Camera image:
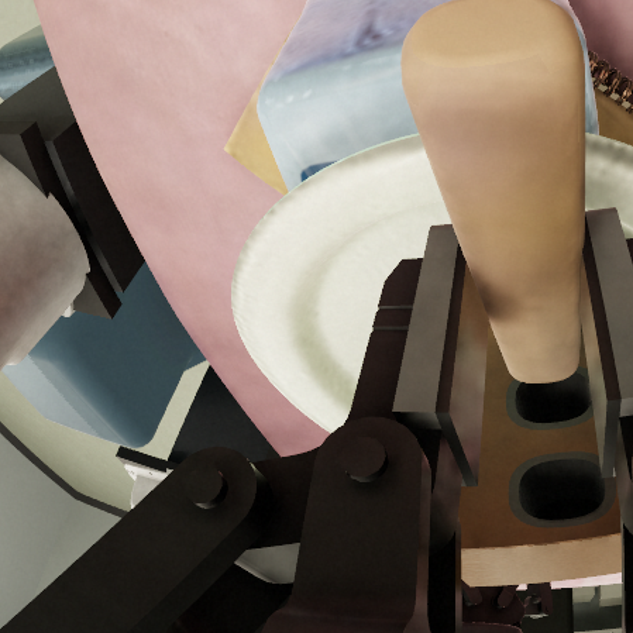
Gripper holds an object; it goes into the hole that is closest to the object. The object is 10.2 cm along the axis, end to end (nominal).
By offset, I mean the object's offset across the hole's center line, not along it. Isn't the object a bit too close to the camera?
Yes
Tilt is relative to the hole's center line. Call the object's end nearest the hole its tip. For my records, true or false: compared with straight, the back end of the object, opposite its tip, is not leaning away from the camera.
True
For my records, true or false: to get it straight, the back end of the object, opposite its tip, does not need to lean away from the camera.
False
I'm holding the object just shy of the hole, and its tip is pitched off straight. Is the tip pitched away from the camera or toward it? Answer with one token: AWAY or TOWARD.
AWAY
